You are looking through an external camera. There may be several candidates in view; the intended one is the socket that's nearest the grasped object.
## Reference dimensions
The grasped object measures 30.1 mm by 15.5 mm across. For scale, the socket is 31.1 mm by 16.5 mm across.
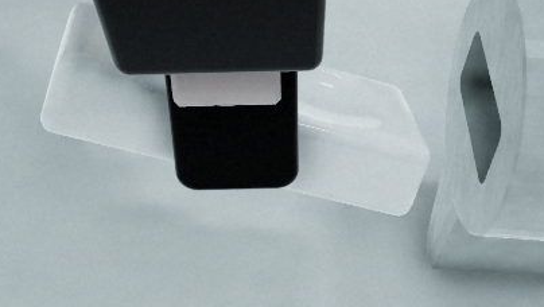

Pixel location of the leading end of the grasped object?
(406,150)
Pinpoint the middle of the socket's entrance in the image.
(479,104)
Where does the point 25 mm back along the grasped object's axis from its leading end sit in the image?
(288,120)
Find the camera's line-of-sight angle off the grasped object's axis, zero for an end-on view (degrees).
69.0
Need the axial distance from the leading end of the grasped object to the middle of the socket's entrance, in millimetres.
14.4
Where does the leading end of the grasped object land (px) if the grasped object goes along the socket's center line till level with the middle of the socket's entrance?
(477,156)
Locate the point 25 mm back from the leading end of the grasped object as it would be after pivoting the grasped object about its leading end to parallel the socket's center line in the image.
(282,140)
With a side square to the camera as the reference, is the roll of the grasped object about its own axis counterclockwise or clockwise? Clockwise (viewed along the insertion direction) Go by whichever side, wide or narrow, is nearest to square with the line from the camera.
clockwise
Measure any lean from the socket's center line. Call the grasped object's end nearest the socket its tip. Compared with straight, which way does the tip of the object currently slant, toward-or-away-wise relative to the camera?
Away from the camera
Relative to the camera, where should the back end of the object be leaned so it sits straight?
Away from the camera
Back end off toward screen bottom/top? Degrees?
Toward screen top, 9.7°
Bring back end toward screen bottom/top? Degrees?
Toward screen bottom, 9.7°
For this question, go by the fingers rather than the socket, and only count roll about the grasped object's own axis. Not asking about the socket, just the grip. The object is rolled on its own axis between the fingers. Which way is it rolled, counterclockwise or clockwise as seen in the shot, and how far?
Counterclockwise, 12.0°
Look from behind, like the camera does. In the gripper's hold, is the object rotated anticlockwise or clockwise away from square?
It's rotated anticlockwise by 12.0 degrees.
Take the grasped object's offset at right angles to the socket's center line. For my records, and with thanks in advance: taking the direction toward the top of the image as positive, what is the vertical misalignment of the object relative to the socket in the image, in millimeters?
-10.4 mm
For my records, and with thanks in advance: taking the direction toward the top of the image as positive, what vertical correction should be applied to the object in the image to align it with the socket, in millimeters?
+10.4 mm
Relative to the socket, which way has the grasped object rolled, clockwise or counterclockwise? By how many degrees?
18.5 degrees counterclockwise
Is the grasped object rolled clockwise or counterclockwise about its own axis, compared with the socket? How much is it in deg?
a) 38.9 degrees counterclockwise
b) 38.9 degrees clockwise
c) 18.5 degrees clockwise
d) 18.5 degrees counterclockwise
d
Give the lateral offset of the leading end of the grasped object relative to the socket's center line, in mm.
10.5
